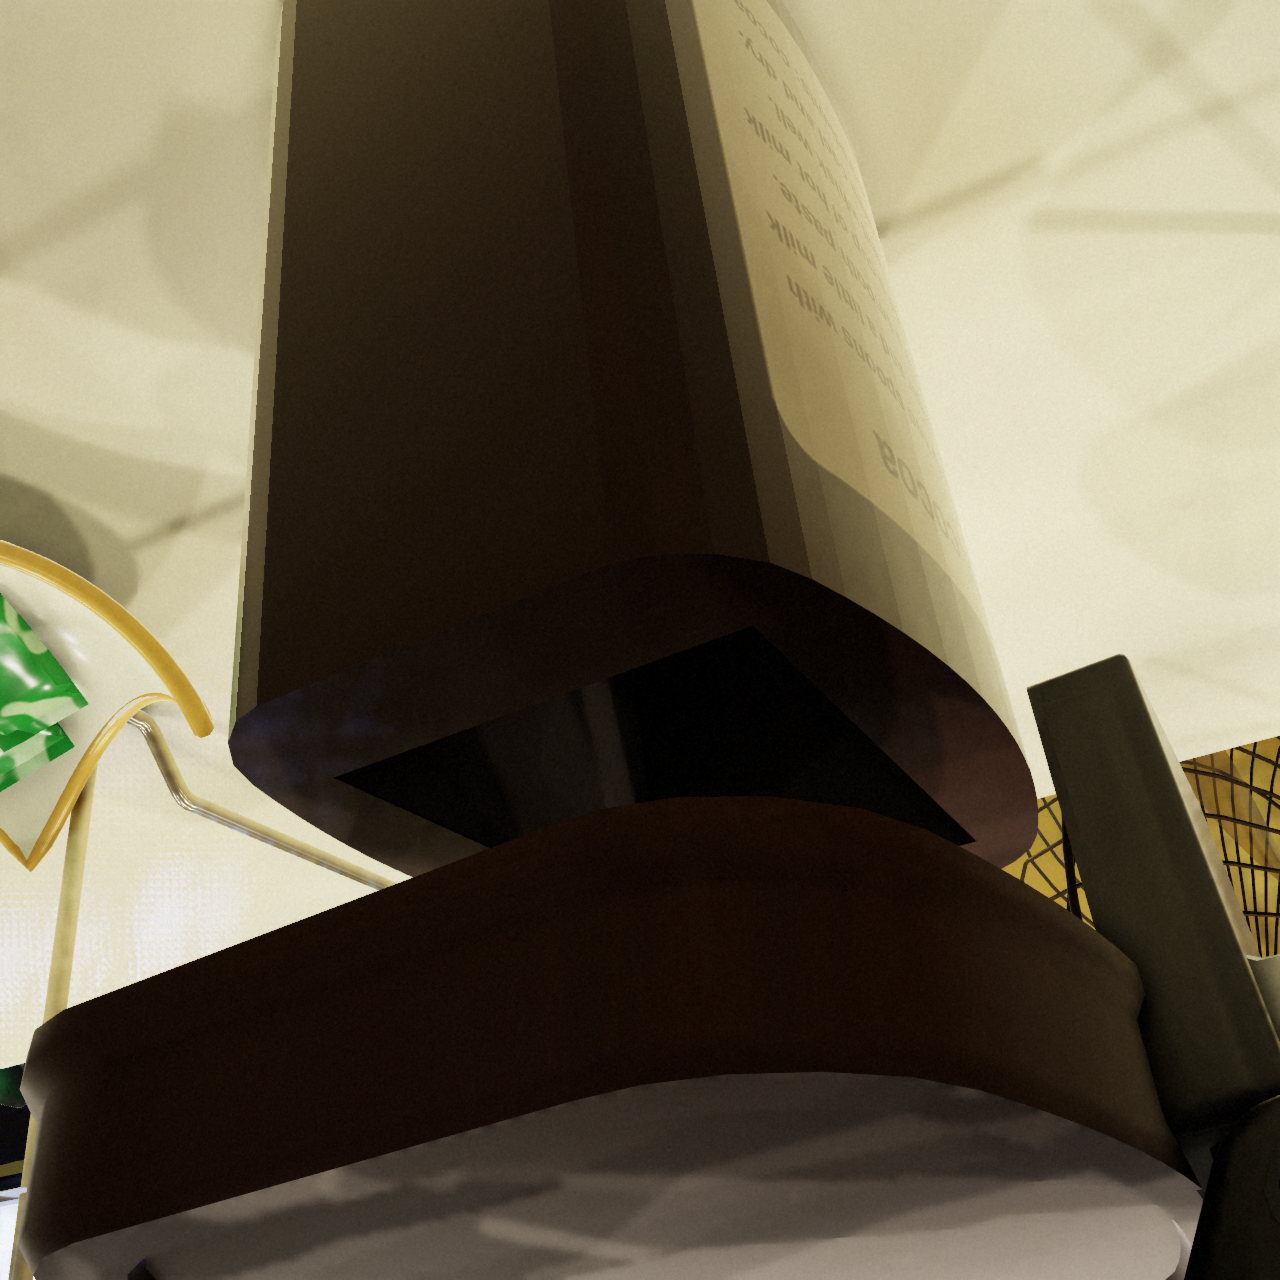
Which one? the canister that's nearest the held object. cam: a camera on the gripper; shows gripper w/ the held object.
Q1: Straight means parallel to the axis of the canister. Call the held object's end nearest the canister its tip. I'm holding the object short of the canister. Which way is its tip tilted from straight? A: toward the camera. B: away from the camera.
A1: B
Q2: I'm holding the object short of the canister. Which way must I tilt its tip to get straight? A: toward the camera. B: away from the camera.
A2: A
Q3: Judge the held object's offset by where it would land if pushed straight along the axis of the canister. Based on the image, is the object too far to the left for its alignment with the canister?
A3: Yes
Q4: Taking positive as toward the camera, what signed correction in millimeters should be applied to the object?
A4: -16.1 mm
